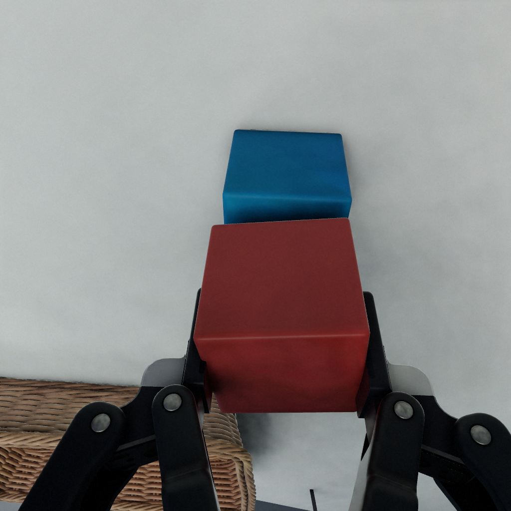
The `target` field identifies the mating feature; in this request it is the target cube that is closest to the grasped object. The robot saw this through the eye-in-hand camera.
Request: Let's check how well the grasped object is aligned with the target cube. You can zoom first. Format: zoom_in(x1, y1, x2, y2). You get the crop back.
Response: zoom_in(140, 150, 430, 440)
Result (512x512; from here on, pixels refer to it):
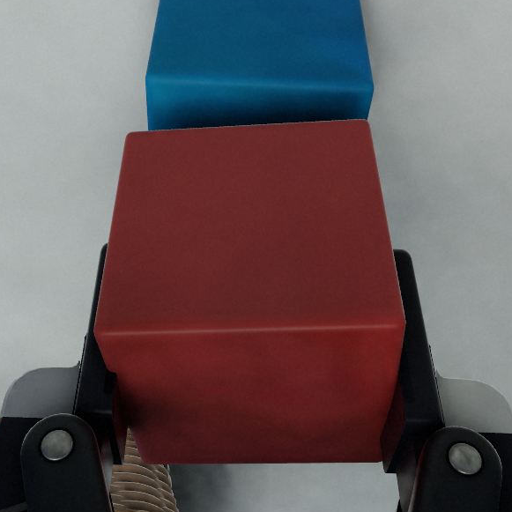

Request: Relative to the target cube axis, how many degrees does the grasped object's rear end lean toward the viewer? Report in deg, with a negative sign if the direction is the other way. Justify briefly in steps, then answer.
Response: If it were straight, the grasped object would be seen about 47° from end-on
It's seen about 47° from end-on
Its rear end leans 47 - 47 = 0°
Answer: 0

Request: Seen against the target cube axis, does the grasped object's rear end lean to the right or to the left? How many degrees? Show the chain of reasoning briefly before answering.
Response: Leading end at (252, 205)
30 mm back along its center line: (253, 316)
If it were straight, that would be at (250, 316)
The difference has a component of 3.1 px to the right
At about 5.08 px/mm, that's 3.1 / 5.08 = 0.6 mm
Its rear end leans asin(0.6 / 30) = 1° that way, so its leading end points to the left
Answer: right, 1°

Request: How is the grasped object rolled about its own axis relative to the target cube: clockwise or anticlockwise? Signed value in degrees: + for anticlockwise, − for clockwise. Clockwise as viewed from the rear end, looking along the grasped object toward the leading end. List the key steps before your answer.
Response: Across its leading end, its midline runs from (144, 209) to (363, 200)
Matched to the target cube, that would run from (142, 201) to (362, 208)
So it's rolled about 7° anticlockwise
Answer: +7

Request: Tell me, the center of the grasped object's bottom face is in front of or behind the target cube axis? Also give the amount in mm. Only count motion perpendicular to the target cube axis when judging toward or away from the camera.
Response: in front, 0.6 mm

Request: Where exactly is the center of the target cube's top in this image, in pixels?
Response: (252, 165)

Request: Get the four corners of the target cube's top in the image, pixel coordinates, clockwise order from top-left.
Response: (143, 77), (376, 87), (342, 237), (152, 227)

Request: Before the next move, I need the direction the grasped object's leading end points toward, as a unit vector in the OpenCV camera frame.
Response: [0.04, -0.72, 0.70]

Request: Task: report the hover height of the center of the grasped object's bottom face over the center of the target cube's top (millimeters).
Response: 13.5 mm

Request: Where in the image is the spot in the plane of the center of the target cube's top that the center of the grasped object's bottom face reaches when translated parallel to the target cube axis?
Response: (253, 163)
